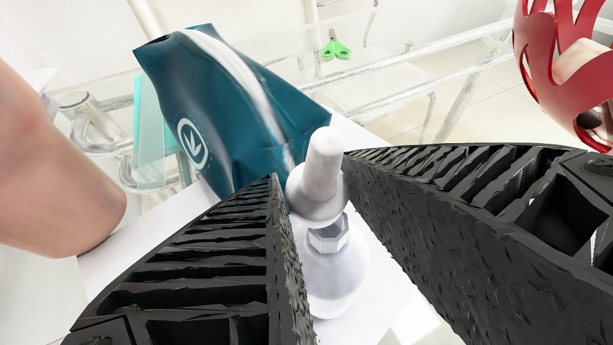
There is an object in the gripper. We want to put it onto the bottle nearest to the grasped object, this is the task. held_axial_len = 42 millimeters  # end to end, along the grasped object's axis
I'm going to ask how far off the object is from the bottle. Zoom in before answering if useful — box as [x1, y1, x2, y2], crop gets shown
[190, 10, 470, 290]
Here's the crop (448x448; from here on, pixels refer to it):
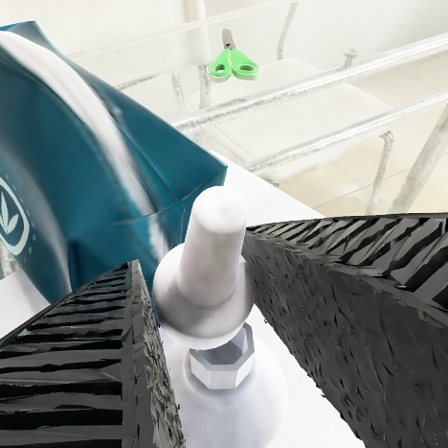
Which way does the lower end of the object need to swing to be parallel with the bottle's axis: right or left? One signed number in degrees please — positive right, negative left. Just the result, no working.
4.6
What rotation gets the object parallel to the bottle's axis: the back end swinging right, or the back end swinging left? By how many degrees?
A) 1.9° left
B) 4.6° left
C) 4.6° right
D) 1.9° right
B
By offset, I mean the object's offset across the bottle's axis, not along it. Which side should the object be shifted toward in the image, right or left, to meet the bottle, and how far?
Right, 4.5 mm
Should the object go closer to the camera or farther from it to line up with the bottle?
Closer
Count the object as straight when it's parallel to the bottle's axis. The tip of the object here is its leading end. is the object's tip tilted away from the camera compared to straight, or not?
yes
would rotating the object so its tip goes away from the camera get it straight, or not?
no
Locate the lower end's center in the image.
(200, 304)
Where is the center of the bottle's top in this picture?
(221, 339)
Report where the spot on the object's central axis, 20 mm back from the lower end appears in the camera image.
(206, 274)
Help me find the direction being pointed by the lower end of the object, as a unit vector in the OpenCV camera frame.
[-0.02, 0.36, 0.93]
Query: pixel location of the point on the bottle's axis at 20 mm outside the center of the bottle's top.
(223, 289)
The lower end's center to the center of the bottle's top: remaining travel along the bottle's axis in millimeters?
5.3 mm
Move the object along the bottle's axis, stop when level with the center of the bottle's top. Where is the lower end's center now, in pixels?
(201, 316)
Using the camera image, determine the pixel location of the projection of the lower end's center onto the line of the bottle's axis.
(221, 328)
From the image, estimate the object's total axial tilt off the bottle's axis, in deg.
16.7
